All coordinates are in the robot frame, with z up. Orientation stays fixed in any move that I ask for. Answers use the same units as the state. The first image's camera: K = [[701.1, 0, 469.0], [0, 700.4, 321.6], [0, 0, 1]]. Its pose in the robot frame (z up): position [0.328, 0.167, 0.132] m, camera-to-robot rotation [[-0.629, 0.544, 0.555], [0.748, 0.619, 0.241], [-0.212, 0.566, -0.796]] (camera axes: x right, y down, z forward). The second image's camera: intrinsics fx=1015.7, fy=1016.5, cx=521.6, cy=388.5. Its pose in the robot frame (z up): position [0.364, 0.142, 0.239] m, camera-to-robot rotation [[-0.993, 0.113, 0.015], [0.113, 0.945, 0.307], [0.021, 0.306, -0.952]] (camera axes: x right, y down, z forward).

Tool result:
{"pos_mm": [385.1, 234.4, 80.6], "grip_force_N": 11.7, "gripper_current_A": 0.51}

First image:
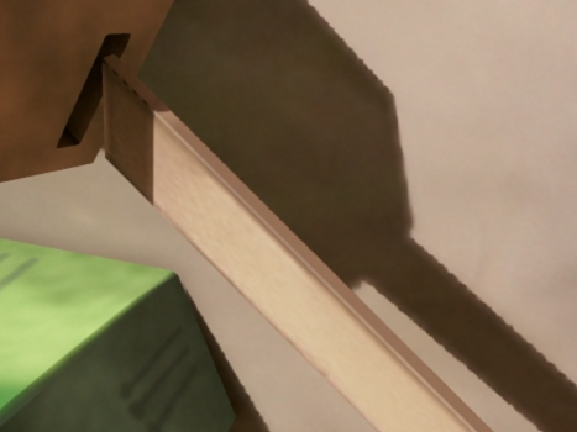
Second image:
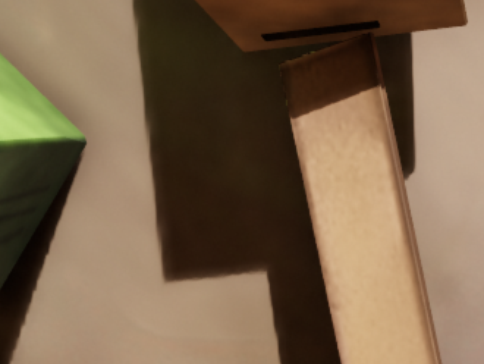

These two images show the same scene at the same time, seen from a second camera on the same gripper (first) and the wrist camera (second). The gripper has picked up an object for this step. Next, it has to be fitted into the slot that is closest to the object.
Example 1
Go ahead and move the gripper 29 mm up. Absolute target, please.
[385.1, 234.4, 109.6]

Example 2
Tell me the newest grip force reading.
11.7 N
